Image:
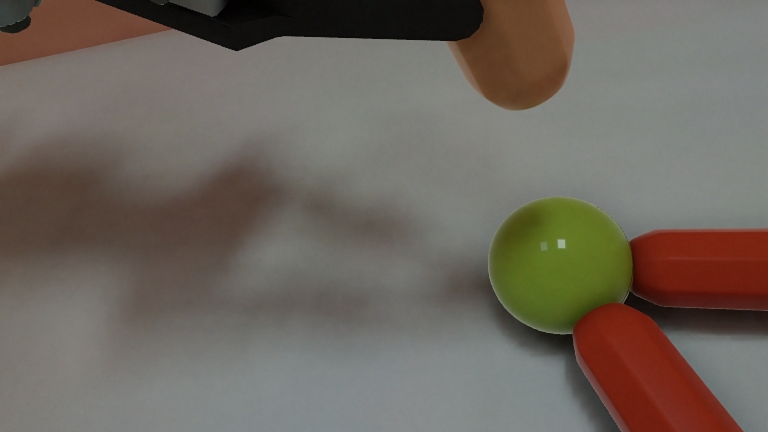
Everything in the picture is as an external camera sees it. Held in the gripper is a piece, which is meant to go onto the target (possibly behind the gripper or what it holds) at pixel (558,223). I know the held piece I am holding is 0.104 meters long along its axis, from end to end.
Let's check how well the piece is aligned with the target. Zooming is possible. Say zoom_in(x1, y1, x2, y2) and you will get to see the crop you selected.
zoom_in(410, 20, 720, 330)
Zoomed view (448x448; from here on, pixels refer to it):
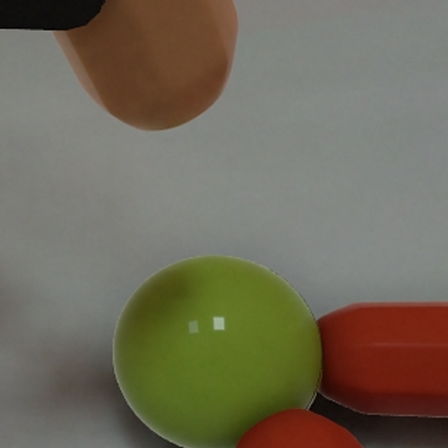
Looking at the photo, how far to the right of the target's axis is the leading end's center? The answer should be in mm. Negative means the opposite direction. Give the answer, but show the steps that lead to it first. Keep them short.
Leading end at (234, 231), target at (214, 294)
Gap along the axis ≈ 10.7 mm
Pushed straight on, it lands at (231, 276)
Its miss has a component of 17.1 px right
Scale that way ≈ 6.75 px/mm
Offset = 17.1 / 6.75 = 2.5 mm
So: +2.5
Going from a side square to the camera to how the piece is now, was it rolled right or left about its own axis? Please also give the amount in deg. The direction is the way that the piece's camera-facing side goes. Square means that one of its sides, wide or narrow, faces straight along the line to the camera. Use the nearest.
Right, 18°
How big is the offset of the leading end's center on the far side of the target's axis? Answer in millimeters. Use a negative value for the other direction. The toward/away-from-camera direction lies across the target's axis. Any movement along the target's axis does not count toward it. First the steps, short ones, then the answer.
Leading end at (234, 231), target at (214, 294)
Gap along the axis ≈ 10.7 mm
Pushed straight on, it lands at (231, 276)
Its miss has a component of 17.9 px to the far side
Scale that way ≈ 4.98 px/mm
Offset = 17.9 / 4.98 = 3.6 mm
So: +3.6
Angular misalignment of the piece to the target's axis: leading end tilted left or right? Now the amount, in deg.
Right, 17°
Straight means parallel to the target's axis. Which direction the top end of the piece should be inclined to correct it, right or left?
It should be inclined to the right.
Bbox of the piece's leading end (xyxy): [141, 159, 345, 313]
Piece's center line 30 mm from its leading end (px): (165, 74)
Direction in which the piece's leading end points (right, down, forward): [0.52, 0.59, 0.62]
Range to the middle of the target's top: 11.5 cm
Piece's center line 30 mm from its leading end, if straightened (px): (243, 56)
